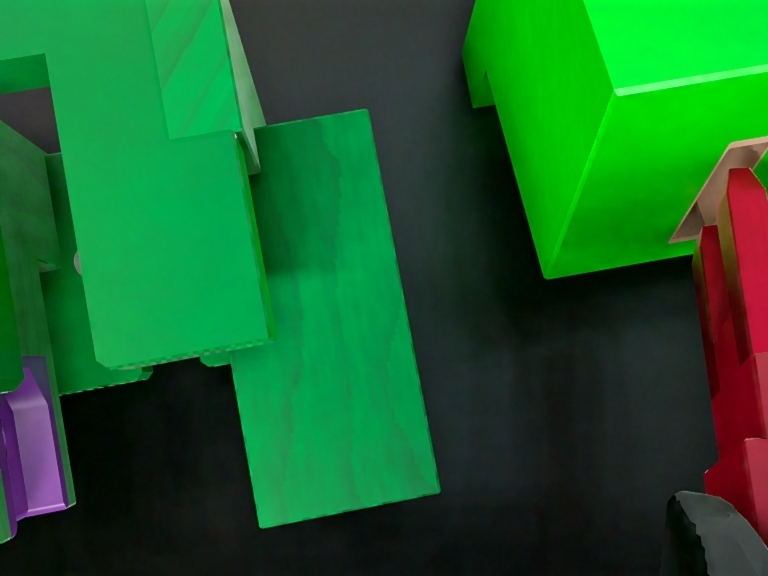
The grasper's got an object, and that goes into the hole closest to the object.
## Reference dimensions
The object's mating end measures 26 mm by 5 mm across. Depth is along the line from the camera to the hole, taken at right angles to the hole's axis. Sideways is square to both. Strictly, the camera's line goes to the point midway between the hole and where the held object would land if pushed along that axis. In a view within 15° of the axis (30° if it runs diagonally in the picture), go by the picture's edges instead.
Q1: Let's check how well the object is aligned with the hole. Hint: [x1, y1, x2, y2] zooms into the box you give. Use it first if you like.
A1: [308, 116, 768, 576]
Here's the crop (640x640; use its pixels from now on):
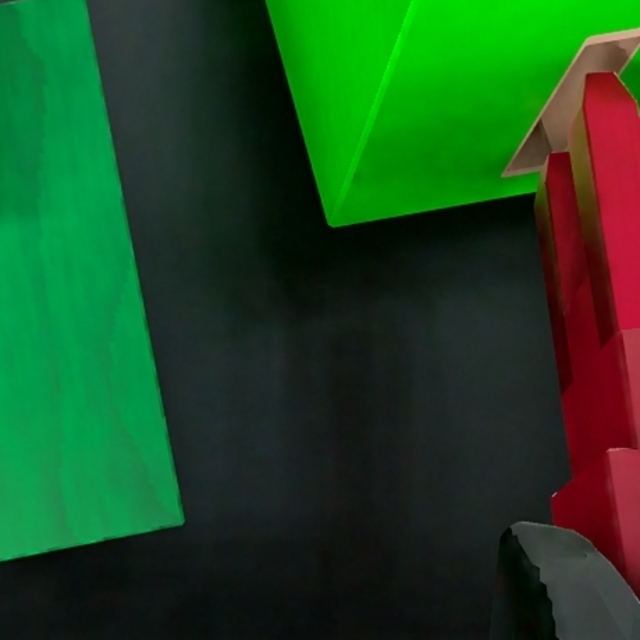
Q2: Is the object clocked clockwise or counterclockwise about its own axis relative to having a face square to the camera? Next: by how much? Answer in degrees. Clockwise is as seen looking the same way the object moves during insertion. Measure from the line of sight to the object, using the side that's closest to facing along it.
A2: 15 degrees clockwise
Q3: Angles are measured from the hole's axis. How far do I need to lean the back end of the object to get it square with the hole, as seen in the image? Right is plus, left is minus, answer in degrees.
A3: 10°
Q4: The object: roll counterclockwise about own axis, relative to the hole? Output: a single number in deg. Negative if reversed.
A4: 8
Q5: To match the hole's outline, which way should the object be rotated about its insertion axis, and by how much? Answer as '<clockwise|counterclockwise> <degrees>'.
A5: clockwise 8
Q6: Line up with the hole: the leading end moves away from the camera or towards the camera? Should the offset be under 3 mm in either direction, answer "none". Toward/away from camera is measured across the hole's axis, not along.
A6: none
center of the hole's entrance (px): [569, 109]
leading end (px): [574, 122]
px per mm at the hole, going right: 10.3
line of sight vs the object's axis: 67 degrees
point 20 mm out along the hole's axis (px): [635, 287]
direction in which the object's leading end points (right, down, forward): [-0.02, -0.94, 0.34]
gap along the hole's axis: 0.002 m
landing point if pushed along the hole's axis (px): [570, 110]
